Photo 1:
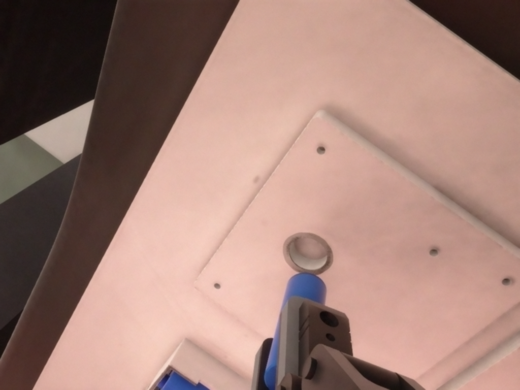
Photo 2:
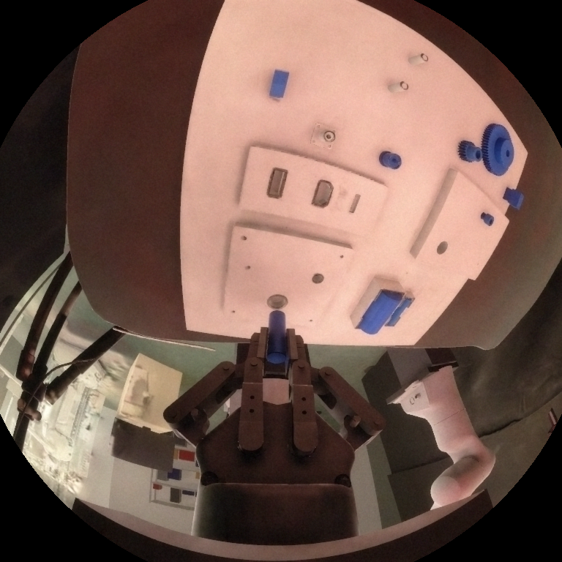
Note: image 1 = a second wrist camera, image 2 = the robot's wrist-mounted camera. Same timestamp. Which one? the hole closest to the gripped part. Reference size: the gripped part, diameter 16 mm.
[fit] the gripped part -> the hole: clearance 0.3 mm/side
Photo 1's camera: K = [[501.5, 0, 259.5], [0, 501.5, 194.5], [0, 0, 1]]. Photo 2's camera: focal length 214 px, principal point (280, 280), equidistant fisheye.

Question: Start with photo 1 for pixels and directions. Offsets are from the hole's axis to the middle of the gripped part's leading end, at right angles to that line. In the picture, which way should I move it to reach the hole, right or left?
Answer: left
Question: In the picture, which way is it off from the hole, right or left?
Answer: right
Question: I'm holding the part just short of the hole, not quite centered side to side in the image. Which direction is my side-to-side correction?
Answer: Leftward.
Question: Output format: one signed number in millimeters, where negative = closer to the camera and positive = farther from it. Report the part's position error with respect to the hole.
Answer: -1
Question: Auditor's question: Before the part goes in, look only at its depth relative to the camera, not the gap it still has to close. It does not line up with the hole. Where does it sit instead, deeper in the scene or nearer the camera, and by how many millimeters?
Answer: Nearer the camera, 1 mm
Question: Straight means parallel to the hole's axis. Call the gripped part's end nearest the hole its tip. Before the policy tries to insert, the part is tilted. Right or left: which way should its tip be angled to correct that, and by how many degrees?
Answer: Right, 5 degrees
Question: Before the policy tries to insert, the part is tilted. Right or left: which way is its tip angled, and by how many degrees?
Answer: Left, 5 degrees
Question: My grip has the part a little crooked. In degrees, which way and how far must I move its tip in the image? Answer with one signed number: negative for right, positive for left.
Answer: -5°
